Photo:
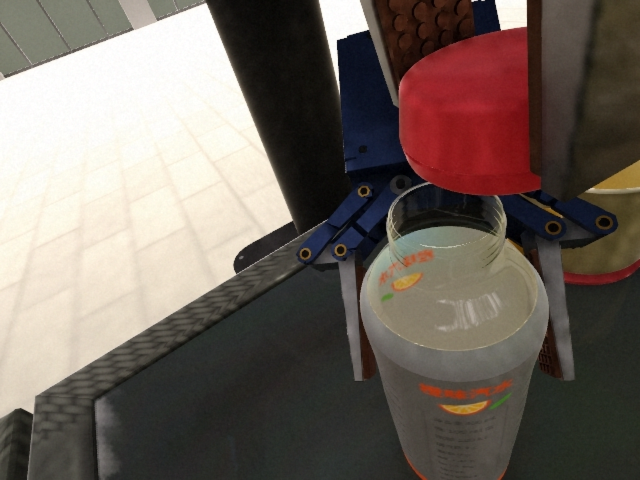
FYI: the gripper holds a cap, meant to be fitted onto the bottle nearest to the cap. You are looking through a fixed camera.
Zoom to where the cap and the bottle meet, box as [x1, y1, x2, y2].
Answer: [260, 0, 630, 370]
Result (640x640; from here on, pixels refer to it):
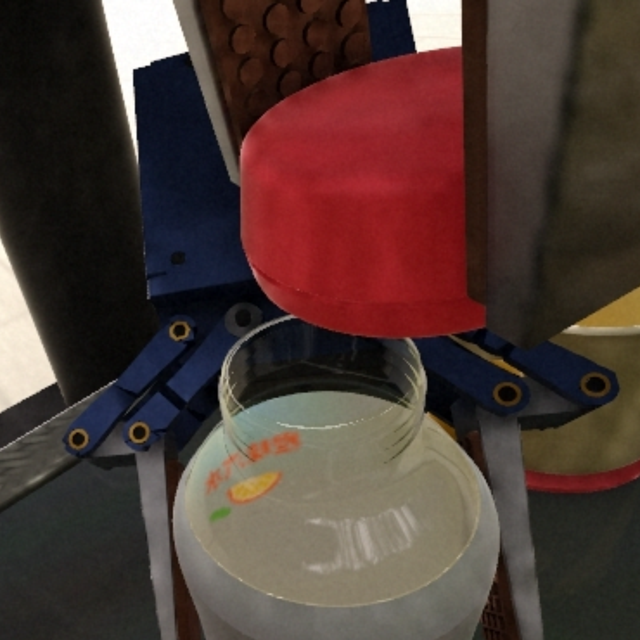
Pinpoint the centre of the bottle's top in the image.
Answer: x=316, y=364
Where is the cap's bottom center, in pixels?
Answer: x=407, y=252
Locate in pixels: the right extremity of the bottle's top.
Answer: x=422, y=362
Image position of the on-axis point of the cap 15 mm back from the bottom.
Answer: x=412, y=131
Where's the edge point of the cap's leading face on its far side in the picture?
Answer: x=401, y=184
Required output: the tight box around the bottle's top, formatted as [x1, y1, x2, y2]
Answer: [221, 310, 420, 430]
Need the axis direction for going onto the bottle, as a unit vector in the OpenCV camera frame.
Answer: [0.25, 0.72, 0.64]
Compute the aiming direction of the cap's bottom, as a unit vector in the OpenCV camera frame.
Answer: [0.28, 0.71, 0.64]
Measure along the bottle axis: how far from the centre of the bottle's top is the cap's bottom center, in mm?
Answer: 20.5 mm
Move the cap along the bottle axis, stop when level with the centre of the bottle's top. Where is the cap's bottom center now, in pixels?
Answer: x=398, y=376
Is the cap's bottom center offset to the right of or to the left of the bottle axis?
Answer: right
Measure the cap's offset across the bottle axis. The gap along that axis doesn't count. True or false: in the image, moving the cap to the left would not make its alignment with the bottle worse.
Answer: True
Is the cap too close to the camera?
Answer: Yes.
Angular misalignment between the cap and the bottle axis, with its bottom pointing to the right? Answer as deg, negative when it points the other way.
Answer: 1
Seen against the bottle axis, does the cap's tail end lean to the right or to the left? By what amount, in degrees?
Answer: left, 1°
